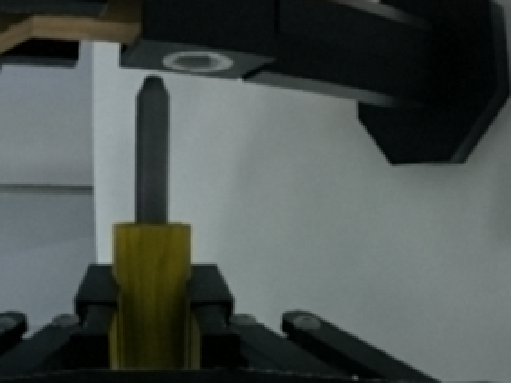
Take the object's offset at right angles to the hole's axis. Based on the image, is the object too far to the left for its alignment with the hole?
Yes

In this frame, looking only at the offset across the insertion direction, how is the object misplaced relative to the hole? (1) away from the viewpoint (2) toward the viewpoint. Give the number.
2

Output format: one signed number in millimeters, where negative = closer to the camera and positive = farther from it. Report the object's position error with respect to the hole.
-3.6
